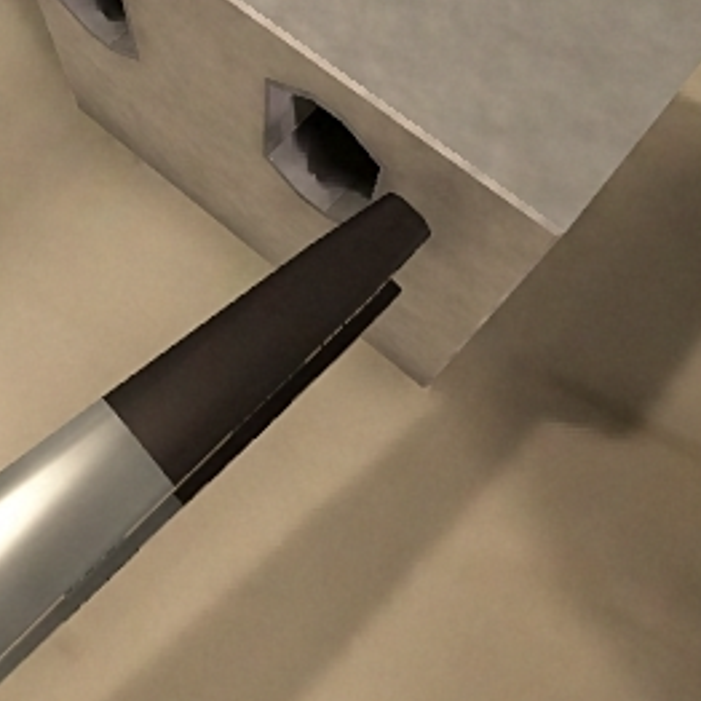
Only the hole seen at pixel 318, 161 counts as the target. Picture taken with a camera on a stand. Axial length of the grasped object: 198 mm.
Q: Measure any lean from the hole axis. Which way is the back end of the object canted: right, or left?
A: It's canted left.

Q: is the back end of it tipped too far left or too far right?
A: left

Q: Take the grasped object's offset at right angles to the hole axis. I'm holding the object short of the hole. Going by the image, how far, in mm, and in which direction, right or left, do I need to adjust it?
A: 11.3 mm, left

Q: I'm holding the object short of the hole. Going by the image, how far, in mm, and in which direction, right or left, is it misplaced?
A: 11.3 mm, right

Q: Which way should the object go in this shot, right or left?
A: It should go left.

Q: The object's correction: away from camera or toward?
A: Away from the camera.
